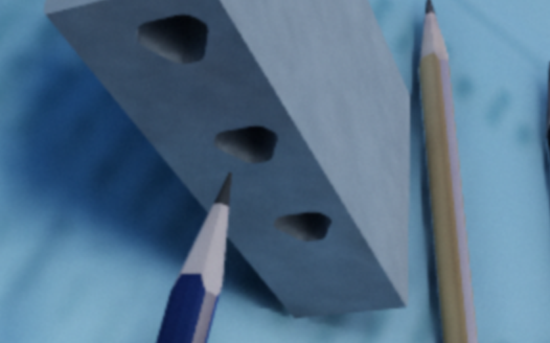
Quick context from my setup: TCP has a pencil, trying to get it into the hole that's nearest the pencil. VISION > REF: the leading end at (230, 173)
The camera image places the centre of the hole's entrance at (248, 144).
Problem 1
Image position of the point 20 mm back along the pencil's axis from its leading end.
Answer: (197, 293)

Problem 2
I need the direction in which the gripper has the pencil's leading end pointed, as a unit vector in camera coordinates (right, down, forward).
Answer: [0.25, -0.88, 0.40]

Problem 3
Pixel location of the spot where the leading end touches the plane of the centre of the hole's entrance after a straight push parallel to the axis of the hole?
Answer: (232, 148)

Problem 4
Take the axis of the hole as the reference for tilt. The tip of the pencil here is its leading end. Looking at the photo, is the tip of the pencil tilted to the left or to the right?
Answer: To the right.

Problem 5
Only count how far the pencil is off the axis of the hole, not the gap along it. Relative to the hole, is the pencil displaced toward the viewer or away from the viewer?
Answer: Away from the viewer

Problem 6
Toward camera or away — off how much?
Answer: 1 mm away from the camera.

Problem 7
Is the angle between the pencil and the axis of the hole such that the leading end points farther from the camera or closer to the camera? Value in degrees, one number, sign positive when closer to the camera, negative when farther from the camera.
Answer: 1
